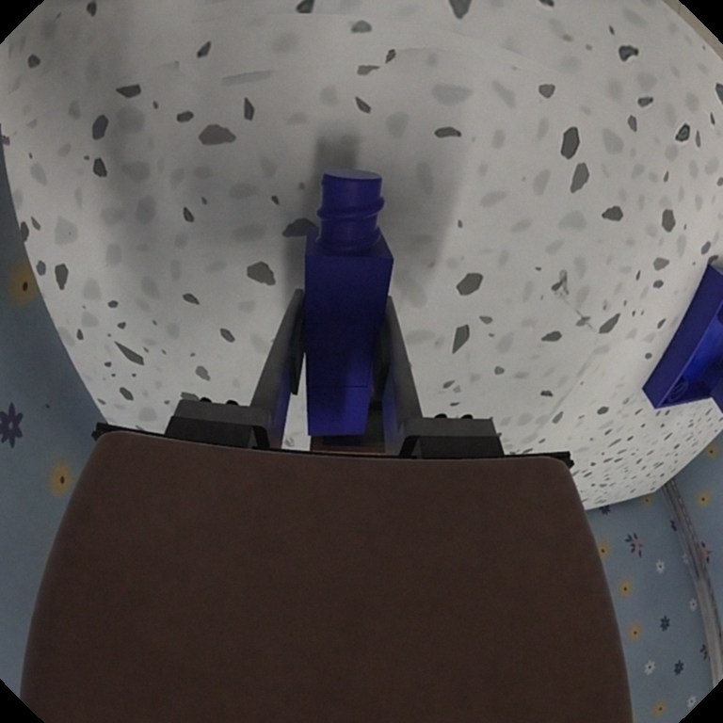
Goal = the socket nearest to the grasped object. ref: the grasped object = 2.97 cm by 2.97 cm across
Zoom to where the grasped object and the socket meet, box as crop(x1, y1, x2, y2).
crop(180, 180, 490, 490)
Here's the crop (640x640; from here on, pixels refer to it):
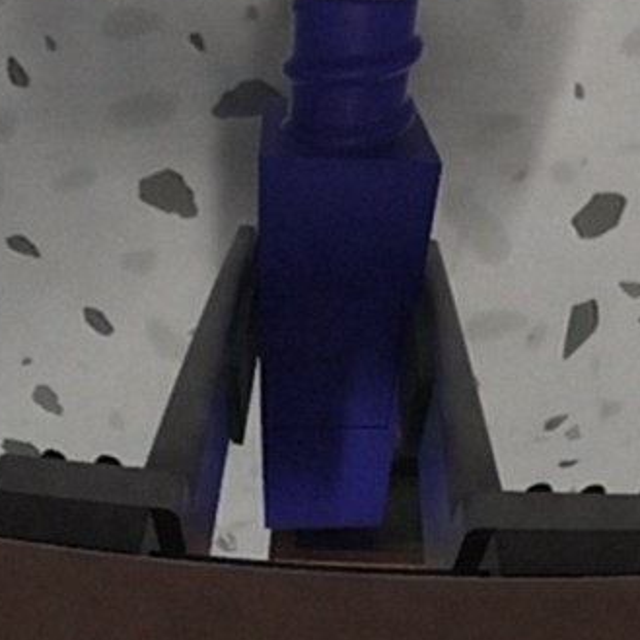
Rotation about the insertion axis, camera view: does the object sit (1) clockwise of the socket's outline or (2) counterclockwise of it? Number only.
2
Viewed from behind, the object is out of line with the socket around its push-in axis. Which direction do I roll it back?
Clockwise
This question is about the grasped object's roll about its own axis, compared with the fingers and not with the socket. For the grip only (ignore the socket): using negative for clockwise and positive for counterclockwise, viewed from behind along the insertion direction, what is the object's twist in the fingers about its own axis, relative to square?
6°
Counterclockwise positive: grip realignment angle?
-6°
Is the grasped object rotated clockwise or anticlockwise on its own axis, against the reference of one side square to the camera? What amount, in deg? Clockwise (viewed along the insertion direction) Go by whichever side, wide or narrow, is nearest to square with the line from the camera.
6° anticlockwise
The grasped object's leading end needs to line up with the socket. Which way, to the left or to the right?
Right
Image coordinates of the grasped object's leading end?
[319, 483]
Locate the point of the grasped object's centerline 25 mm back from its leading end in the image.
[323, 418]
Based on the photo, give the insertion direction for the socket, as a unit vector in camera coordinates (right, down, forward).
[-0.09, 0.74, 0.67]
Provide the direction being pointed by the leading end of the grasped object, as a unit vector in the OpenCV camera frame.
[-0.10, 0.74, 0.67]
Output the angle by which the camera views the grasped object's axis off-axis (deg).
39
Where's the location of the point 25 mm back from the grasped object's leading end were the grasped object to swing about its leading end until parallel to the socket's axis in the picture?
[323, 419]
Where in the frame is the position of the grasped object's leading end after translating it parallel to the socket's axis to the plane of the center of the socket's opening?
[319, 487]
